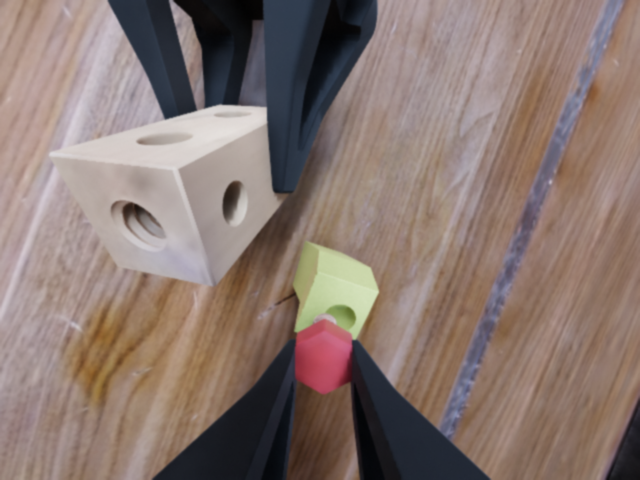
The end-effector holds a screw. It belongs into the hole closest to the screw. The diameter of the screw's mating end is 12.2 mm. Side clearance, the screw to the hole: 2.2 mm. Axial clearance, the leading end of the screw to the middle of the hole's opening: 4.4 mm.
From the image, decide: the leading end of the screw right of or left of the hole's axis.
left

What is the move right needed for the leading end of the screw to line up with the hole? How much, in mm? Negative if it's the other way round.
8

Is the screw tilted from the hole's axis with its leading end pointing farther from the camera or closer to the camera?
farther

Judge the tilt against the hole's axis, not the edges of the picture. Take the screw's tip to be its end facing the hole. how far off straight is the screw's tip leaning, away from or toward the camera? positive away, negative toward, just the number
+12°
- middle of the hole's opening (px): x=339, y=318
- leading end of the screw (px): x=324, y=324
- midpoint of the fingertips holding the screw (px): x=323, y=351
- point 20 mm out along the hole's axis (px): x=341, y=345
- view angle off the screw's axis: 25°
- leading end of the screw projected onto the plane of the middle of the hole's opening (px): x=324, y=318
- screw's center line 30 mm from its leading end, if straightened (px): x=323, y=372
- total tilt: 12°
